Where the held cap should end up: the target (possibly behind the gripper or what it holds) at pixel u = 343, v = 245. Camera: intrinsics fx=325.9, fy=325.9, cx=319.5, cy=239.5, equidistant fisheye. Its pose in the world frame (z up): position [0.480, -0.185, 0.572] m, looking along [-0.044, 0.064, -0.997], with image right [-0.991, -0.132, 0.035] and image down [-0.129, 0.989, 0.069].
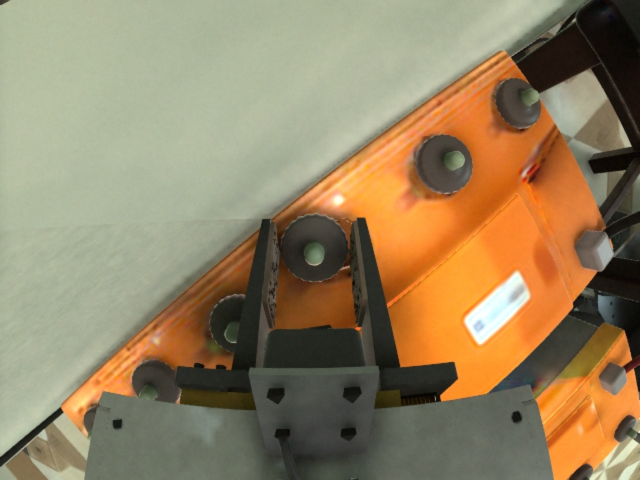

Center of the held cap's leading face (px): [314, 246]
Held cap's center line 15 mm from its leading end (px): [314, 252]
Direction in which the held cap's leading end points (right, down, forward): [-0.02, -0.19, 0.98]
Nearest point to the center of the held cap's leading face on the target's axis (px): [344, 246]
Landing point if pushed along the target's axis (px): [314, 245]

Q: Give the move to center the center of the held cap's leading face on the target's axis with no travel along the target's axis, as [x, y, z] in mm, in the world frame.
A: [-16.0, -2.1, 0.0]

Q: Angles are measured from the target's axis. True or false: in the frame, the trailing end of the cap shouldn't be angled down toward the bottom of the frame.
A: True

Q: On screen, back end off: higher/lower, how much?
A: Lower, 7°

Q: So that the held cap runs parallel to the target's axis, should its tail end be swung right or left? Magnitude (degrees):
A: Right, 1 deg

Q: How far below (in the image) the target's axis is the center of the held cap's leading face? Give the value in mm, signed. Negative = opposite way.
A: -0.1

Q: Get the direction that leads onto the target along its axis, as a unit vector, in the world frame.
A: [0.00, 0.00, -1.00]

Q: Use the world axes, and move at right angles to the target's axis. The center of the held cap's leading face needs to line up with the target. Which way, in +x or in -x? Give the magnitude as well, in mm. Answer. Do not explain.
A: -x, 16.0 mm

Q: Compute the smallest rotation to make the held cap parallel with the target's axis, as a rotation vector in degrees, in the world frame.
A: [7, 0, 0]

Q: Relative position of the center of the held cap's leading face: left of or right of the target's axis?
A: Left

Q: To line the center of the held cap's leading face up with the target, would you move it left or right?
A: Right
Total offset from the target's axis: 16.1 mm
